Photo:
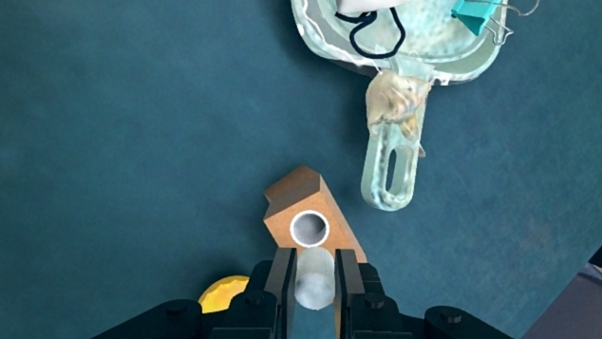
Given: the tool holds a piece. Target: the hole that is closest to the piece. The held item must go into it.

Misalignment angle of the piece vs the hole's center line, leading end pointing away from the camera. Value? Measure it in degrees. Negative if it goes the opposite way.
-6
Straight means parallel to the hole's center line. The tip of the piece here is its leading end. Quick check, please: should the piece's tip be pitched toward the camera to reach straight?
No
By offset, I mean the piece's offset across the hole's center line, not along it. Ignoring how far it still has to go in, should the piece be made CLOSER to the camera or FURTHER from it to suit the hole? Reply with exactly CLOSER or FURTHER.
CLOSER
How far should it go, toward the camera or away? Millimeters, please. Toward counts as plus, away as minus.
+1.6 mm
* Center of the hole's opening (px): (309, 229)
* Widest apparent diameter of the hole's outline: 33 px
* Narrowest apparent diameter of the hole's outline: 31 px
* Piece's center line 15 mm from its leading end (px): (314, 283)
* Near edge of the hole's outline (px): (310, 213)
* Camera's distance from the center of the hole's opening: 20.0 cm
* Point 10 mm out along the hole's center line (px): (309, 236)
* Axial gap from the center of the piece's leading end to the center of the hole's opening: 33.1 mm
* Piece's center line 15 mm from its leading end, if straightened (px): (314, 279)
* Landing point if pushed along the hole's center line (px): (316, 232)
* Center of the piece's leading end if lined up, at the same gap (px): (307, 257)
